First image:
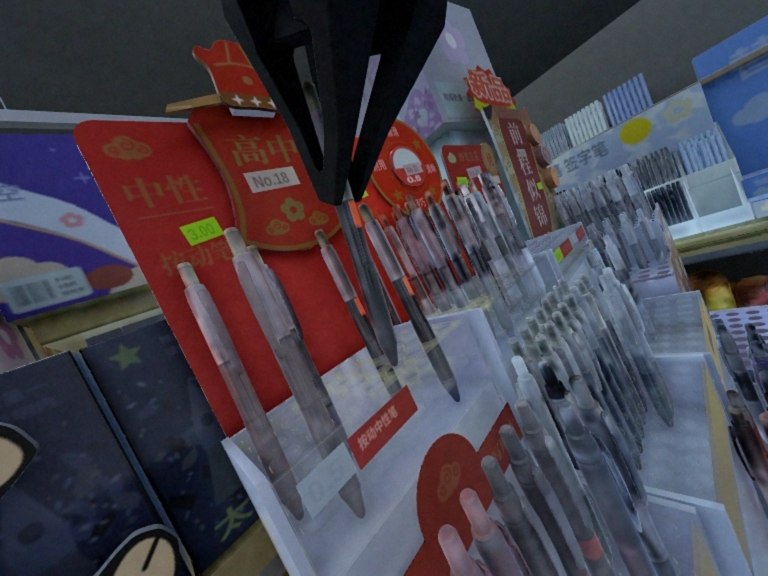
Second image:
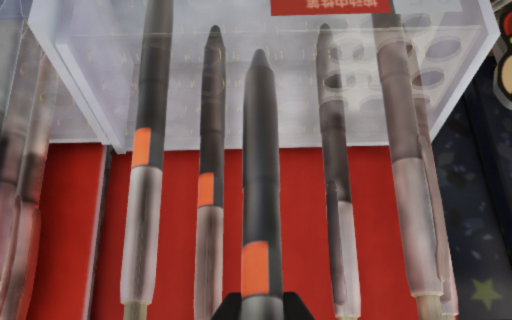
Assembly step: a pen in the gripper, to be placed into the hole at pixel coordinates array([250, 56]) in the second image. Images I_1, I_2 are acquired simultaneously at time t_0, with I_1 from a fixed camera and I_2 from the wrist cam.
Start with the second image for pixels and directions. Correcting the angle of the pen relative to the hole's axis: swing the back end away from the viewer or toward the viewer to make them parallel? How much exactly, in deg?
10 degrees away
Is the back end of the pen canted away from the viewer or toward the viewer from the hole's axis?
toward
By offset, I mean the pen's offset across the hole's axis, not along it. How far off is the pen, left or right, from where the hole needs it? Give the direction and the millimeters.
3.2 mm right
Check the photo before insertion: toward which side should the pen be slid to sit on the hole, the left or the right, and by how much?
The left, 3.2 mm
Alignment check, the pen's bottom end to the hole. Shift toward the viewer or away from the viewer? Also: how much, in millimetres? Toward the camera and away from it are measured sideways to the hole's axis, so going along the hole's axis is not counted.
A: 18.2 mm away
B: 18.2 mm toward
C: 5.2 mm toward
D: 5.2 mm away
D
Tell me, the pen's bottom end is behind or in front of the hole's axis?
in front
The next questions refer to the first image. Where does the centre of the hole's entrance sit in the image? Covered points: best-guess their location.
(394, 366)
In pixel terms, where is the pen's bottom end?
(395, 365)
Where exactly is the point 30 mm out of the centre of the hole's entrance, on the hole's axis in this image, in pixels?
(373, 319)
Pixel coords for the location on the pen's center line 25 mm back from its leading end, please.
(382, 323)
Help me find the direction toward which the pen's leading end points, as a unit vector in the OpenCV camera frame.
[0.29, 0.94, 0.18]
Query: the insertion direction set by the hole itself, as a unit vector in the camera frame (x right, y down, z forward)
[0.41, 0.91, 0.07]
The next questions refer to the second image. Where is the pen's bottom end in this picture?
(259, 51)
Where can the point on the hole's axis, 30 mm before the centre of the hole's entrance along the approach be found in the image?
(252, 126)
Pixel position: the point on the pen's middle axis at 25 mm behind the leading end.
(260, 103)
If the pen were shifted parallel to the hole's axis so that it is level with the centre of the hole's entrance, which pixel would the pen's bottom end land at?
(259, 45)
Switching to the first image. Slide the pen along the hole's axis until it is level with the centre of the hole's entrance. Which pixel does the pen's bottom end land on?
(397, 369)
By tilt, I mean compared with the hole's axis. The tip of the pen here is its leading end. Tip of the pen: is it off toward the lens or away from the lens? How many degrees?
Away from the lens, 7°
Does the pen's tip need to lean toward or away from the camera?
It needs to lean toward the camera.
